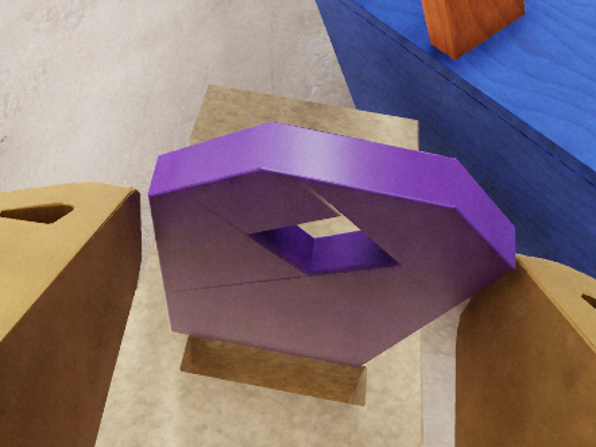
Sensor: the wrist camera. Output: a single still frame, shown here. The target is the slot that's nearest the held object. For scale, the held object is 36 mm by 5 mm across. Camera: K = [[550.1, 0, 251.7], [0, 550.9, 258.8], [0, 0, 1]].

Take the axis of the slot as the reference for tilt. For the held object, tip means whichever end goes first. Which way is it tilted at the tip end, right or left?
left
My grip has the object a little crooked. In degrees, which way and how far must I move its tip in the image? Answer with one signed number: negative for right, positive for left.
-4°
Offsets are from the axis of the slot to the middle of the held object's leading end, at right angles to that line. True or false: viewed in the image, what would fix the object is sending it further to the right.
True
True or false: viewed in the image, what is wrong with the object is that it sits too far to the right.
False
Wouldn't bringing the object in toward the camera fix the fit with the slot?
No
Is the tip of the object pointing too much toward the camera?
No
